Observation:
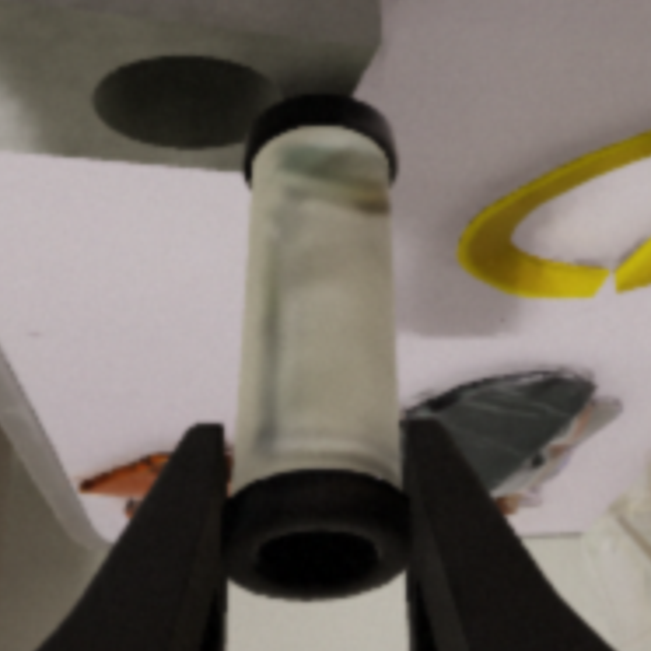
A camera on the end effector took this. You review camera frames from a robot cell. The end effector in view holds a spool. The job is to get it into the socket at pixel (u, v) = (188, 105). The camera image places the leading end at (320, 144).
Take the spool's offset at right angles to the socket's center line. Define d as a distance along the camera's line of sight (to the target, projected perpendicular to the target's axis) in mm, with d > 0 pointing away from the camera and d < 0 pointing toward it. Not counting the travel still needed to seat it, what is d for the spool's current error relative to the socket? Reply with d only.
3

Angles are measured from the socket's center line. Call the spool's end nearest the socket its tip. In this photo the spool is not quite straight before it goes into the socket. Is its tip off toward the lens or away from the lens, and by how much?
Away from the lens, 15.4°

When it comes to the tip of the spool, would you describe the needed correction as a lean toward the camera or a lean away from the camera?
Toward

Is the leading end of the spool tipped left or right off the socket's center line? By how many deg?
1.2° right

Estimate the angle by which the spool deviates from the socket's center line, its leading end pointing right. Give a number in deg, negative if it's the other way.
+1.2

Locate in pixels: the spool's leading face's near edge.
(323, 89)

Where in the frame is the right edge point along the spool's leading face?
(396, 145)

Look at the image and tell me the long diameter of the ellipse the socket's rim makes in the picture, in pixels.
191

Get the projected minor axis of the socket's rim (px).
94

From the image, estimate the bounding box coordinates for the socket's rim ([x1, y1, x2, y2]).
[92, 55, 283, 149]

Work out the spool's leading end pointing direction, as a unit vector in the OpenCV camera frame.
[-0.07, -0.73, 0.68]

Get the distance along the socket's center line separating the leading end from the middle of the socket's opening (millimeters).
4

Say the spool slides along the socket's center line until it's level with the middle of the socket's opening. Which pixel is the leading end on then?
(319, 116)
